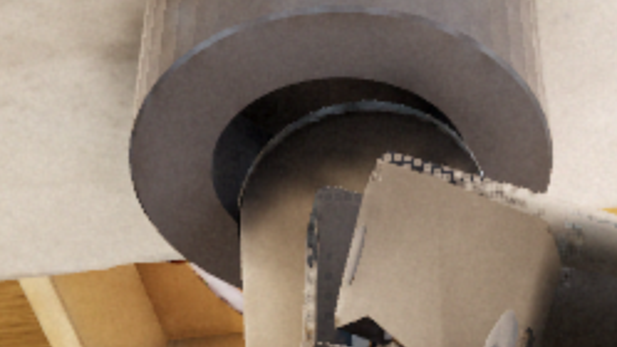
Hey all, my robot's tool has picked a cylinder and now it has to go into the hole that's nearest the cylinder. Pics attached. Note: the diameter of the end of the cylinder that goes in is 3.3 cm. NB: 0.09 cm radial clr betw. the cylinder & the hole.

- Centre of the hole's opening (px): (339, 173)
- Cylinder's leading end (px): (362, 213)
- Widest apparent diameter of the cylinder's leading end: 250 px
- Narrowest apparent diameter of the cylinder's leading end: 215 px
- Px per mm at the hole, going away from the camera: 5.2
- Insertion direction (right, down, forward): [0.03, -0.75, 0.66]
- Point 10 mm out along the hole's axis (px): (339, 227)
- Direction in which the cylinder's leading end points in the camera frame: [-0.04, -0.52, 0.85]
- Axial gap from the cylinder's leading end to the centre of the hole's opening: 7.1 mm
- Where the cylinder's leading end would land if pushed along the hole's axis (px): (361, 174)
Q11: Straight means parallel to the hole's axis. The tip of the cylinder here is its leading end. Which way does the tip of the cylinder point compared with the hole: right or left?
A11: Left
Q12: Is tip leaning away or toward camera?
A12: away
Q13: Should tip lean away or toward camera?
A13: toward
